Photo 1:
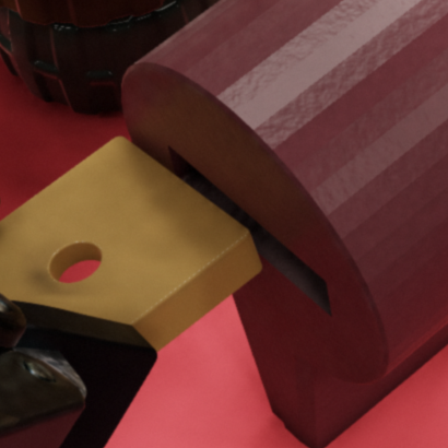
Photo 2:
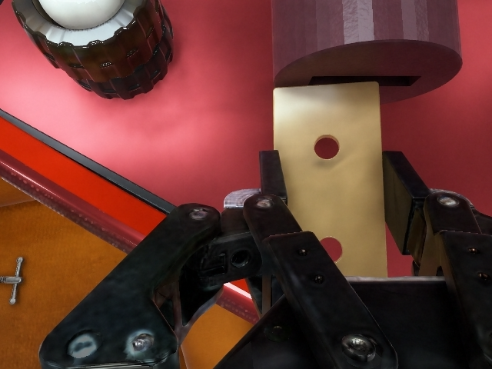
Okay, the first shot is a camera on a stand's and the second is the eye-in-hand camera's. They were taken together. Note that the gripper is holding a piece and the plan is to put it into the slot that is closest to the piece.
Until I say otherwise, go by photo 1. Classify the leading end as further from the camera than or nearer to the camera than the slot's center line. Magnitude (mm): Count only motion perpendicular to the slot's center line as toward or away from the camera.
further, 10 mm
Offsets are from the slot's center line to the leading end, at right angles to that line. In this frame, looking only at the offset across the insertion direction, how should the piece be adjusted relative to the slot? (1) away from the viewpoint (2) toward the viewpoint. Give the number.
2
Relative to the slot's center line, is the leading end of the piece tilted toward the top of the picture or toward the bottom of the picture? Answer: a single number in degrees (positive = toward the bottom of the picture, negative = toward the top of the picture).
+1
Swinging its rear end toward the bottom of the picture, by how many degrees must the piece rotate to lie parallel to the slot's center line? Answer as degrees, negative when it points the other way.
+1
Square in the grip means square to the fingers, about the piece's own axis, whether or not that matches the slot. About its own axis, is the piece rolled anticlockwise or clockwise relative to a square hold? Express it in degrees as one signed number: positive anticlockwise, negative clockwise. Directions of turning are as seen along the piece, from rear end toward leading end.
+10
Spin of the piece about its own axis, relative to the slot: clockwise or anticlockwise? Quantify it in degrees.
anticlockwise, 12°
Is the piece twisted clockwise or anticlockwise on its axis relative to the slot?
anticlockwise
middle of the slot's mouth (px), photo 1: (248, 229)
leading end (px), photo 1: (191, 198)
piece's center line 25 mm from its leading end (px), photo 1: (81, 282)
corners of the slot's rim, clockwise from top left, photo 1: (167, 144), (326, 281), (332, 317), (176, 181)
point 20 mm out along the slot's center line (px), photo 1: (161, 299)
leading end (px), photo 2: (324, 88)
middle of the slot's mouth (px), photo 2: (363, 81)
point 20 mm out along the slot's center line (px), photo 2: (366, 131)
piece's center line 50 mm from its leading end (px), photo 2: (328, 215)
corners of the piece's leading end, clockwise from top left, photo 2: (272, 87), (378, 80), (375, 89), (275, 95)
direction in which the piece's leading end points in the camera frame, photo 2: [0.00, -0.99, 0.13]
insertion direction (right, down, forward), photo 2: [-0.02, -0.99, 0.13]
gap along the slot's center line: 2 mm
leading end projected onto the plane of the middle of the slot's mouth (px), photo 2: (324, 84)
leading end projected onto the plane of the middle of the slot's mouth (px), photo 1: (197, 193)
